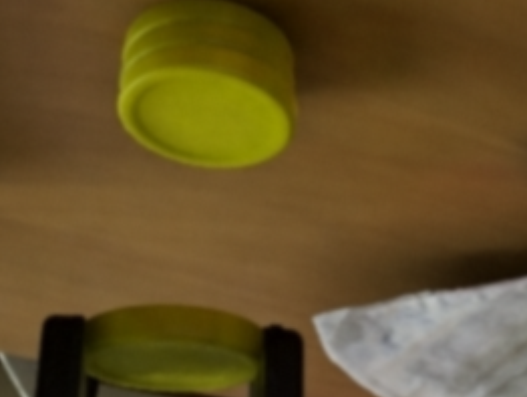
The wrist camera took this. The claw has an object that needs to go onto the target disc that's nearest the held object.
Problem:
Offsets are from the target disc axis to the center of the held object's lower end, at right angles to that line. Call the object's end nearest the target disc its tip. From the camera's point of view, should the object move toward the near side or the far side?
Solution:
Toward the near side.
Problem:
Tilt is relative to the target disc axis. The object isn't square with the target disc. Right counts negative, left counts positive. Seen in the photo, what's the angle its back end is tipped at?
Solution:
-7°
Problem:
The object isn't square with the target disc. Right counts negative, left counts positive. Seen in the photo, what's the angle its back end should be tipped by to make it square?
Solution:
7°
